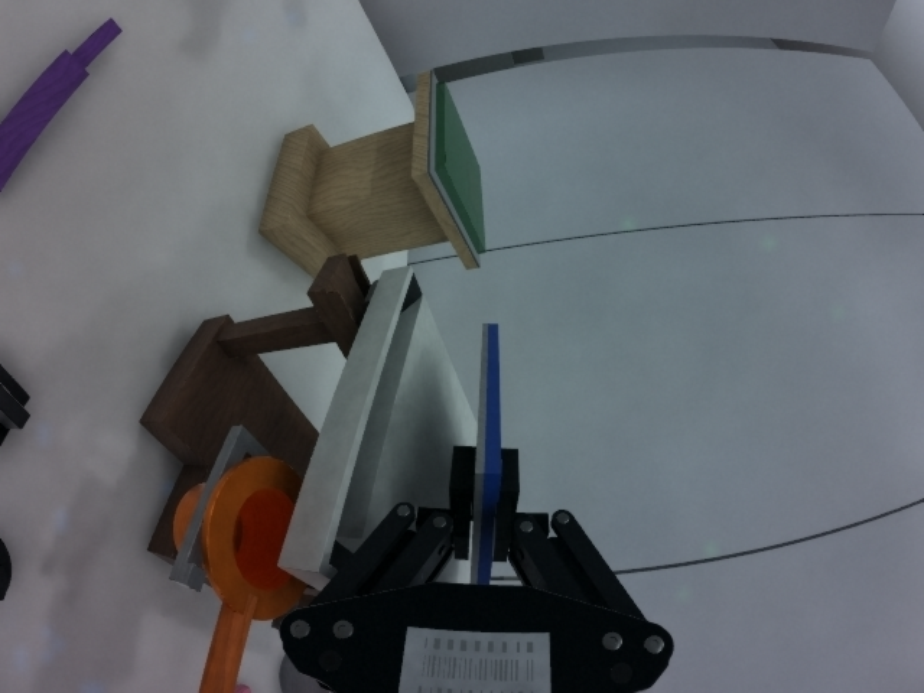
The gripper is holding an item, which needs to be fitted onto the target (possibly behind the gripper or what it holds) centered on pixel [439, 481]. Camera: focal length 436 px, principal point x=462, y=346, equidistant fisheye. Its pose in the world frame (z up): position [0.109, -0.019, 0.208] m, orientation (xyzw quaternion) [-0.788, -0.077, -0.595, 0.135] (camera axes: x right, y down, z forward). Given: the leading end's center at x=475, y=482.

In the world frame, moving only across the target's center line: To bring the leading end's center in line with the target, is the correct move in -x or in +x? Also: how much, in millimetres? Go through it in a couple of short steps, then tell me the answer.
Move down in the image ≈ -1.1 mm, along [0.00, -1.00, 0.00]
Move away from the camera ≈ 12.4 mm, along [1.00, 0.00, 0.00]
x: -1.1 × 0.0 + 12.4 × 1.0 = 12.4 mm
So: 12.4 mm +x

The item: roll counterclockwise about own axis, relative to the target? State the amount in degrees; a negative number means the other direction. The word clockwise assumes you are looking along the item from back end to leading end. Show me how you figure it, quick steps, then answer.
Across its leading end, its midline runs from x=470, y=576 to x=479, y=416
Matched to the target, that would run from x=469, y=590 to x=479, y=397
So it's rolled about 16° clockwise
So: -16

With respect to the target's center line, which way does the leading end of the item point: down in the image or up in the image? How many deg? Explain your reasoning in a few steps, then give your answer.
Leading end at x=475, y=482
10 mm back along its center line: x=499, y=483
If it were straight, that would be at x=499, y=481
The difference has a component of 2.1 px down in the image
At about 2.35 px/mm, that's 2.1 / 2.35 = 0.9 mm
Its back end leans asin(0.9 / 10) = 5° that way, so its leading end points up in the image
So: 5 degrees up

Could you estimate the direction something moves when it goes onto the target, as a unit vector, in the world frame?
[0.00, 0.00, -1.00]

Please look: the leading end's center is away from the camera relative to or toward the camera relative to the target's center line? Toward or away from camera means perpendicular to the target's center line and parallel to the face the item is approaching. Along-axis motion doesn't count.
toward

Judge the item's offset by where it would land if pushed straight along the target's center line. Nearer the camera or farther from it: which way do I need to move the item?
Farther from it.

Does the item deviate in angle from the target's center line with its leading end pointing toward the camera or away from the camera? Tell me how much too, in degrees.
14 degrees toward

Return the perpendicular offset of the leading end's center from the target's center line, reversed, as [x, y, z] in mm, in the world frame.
[12.4, 1.1, 0.0]

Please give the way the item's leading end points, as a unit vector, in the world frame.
[-0.24, 0.09, -0.97]

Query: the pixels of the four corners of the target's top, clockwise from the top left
x=411, y=263, x=485, y=444, x=466, y=650, x=319, y=573

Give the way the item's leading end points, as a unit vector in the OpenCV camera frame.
[-1.00, -0.04, 0.05]

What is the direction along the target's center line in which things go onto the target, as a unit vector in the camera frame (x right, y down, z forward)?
[-0.96, 0.12, 0.26]

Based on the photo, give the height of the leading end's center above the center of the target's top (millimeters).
20.2

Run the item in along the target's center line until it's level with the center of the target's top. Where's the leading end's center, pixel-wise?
x=430, y=484

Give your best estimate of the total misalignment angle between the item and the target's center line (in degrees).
15
